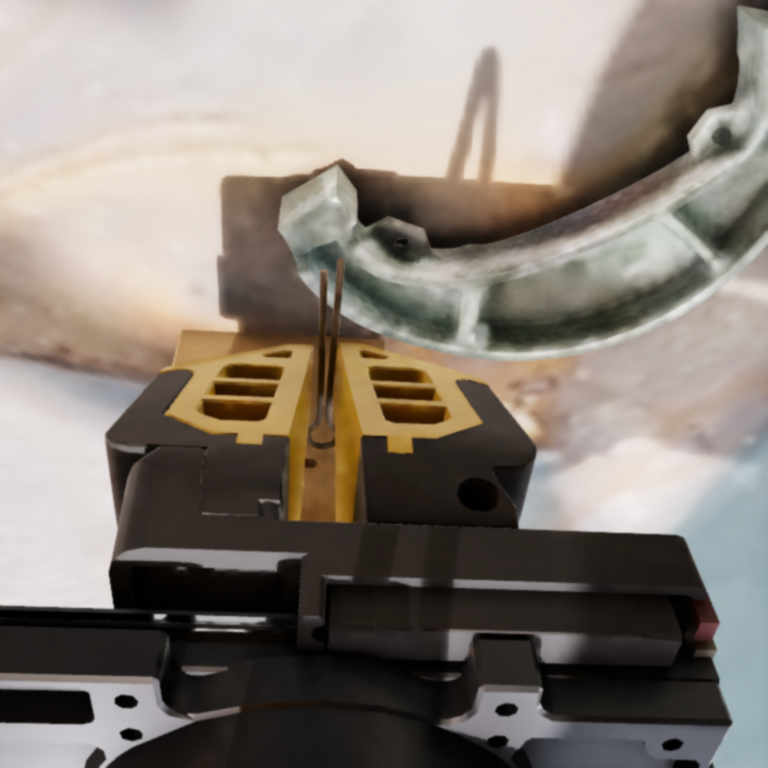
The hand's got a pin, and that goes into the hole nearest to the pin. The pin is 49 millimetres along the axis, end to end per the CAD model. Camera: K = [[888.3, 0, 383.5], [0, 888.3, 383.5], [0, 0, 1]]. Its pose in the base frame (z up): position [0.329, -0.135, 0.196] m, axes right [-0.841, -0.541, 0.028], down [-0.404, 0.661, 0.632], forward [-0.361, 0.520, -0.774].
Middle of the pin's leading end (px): (322, 448)
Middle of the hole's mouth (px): (295, 462)
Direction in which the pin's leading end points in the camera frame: [-0.08, 0.79, 0.61]
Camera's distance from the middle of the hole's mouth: 20.5 cm
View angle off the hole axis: 46°
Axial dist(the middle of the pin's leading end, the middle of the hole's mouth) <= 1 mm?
No
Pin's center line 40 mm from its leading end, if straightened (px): (329, 301)
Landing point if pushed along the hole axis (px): (321, 462)
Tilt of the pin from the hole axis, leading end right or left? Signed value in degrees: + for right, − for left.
0
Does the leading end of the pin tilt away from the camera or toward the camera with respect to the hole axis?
Toward
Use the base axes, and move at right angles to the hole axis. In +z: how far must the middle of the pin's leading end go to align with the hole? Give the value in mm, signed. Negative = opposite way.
0
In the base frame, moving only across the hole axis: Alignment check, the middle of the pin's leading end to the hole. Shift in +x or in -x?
+x
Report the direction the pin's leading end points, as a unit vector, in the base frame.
[-0.47, 0.88, 0.03]
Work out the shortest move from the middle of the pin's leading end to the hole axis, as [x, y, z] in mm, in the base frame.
[5.2, 2.8, 0.1]
